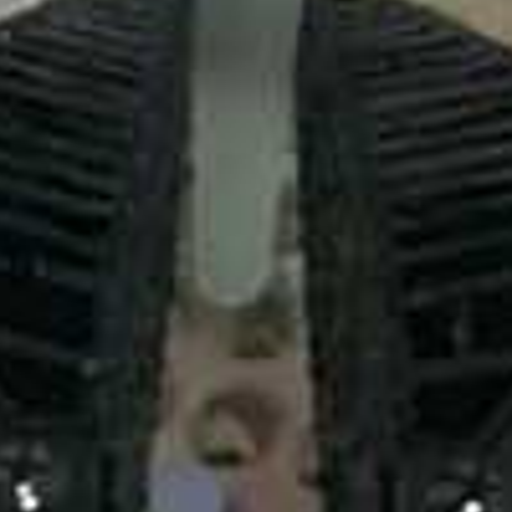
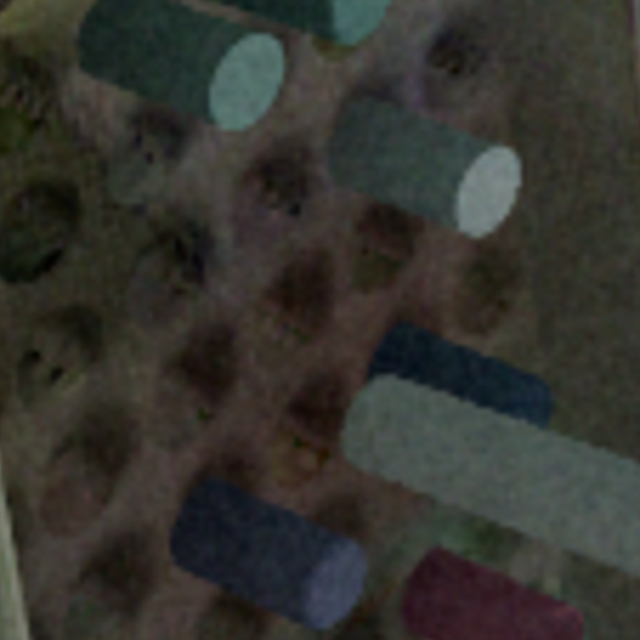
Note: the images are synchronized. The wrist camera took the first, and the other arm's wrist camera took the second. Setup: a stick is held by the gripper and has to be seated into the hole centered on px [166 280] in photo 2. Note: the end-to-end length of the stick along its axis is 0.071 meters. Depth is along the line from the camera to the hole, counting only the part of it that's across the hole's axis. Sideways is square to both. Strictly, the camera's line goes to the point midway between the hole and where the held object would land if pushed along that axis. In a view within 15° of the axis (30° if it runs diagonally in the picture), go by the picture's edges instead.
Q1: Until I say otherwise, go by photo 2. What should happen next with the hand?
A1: Move the stick 3.9 mm toward the top of the picture and 3.2 mm to the near side. Then push it straight in.
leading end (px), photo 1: (230, 272)
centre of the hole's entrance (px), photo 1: (249, 326)
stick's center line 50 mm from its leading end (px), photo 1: (246, 45)
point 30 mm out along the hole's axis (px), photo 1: (250, 225)
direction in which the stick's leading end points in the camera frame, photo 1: [-0.02, 0.45, 0.89]
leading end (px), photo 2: (370, 419)
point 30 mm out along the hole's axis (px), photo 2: (385, 372)
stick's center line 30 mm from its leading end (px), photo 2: (616, 511)
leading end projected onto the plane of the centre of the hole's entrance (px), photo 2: (165, 331)
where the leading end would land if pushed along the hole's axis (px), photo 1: (232, 363)
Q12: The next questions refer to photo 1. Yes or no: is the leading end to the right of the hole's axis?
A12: no
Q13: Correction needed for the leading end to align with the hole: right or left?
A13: right
